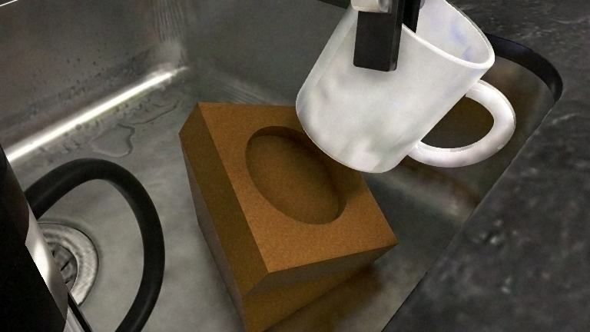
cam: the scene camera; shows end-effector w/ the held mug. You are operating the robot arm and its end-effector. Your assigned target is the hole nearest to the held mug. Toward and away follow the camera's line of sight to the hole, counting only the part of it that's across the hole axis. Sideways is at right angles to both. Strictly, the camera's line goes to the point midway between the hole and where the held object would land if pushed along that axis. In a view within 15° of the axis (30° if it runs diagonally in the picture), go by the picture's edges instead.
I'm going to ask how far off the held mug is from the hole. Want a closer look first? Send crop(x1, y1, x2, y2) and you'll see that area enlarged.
crop(200, 0, 500, 300)
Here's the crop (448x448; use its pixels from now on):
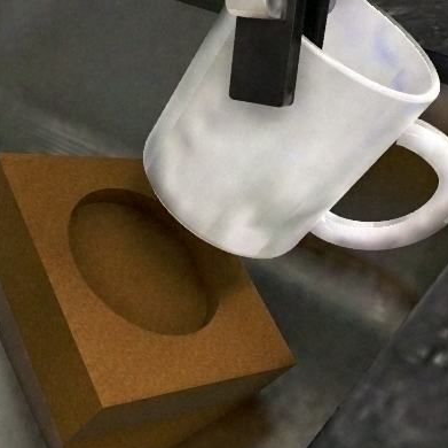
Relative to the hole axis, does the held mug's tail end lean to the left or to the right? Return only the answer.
Left
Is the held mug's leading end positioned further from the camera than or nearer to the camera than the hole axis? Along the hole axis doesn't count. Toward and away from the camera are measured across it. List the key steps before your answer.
Leading end at [219, 193], hole at [147, 258]
Gap along the axis ≈ 37.7 mm
Pushed straight in, it lands at [172, 244]
Its miss has a component of 26.9 px further from the camera
Scale that way ≈ 1.4 px/mm
Offset = 26.9 / 1.4 = 19.2 mm
Answer: Further
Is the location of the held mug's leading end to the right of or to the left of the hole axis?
Right
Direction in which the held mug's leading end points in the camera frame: [-0.45, 0.64, 0.62]
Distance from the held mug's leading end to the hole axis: 19.6 mm
